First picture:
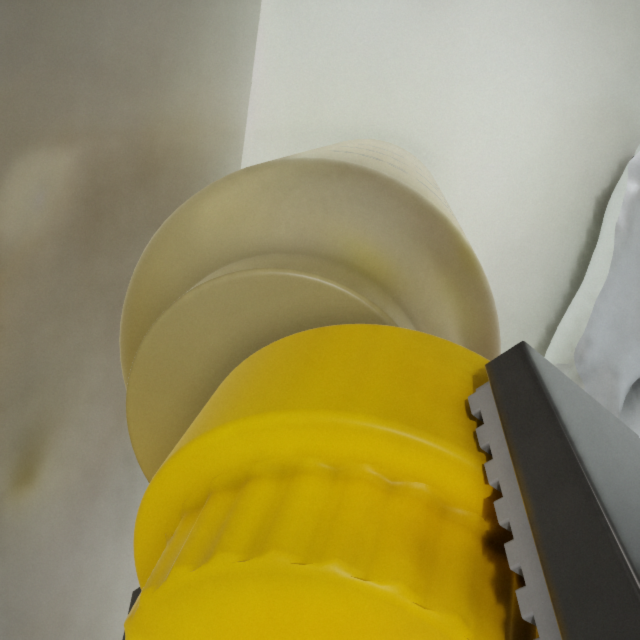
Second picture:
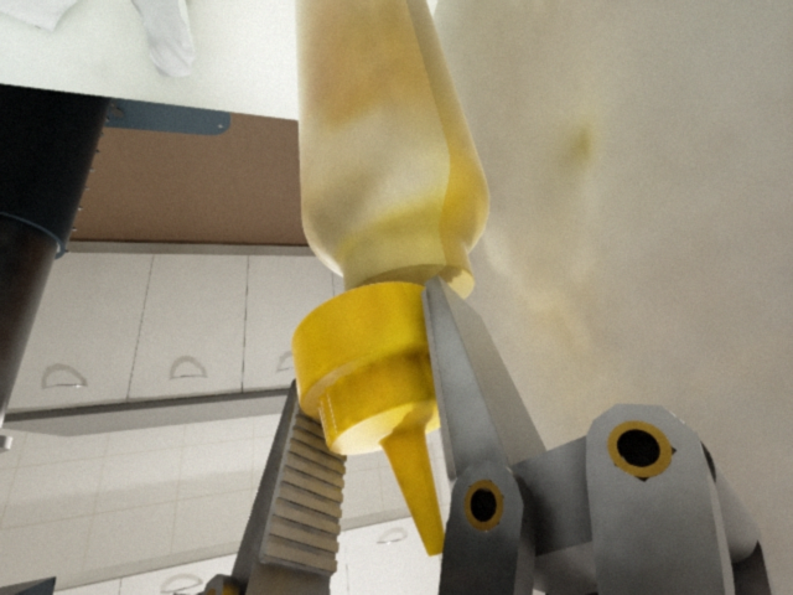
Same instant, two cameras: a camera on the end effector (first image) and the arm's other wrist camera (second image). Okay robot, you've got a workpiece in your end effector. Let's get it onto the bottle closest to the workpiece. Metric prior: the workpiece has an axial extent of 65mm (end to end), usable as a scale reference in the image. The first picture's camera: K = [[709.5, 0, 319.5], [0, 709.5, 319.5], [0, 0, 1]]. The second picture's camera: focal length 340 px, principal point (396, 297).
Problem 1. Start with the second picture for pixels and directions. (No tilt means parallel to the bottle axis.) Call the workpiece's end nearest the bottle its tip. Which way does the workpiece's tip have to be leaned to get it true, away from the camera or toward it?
Toward

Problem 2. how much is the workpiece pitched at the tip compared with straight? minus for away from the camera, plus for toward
-10°

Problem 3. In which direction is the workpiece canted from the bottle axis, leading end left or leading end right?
left

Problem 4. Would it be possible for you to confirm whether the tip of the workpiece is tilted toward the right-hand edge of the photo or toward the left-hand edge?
It is tilted toward the left-hand edge.

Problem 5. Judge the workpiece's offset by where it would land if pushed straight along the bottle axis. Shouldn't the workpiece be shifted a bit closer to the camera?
No

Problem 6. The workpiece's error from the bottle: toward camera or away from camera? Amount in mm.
Toward camera, 6.1 mm.
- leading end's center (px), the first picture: (380, 495)
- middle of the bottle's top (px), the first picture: (276, 424)
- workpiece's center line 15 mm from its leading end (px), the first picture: (357, 577)
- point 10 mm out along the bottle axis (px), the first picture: (264, 452)
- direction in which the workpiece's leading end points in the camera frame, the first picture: [0.26, -0.44, 0.86]
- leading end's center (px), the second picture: (370, 332)
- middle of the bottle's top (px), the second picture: (410, 298)
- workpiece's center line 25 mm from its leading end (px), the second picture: (391, 399)
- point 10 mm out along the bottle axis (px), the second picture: (414, 322)
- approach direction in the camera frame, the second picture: [-0.14, -0.90, 0.41]
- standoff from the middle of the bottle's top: 13.3 mm
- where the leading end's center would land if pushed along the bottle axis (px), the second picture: (366, 297)
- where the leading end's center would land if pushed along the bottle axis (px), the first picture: (382, 453)

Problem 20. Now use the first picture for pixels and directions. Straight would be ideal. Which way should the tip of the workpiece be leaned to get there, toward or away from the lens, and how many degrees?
Away from the lens, 13°
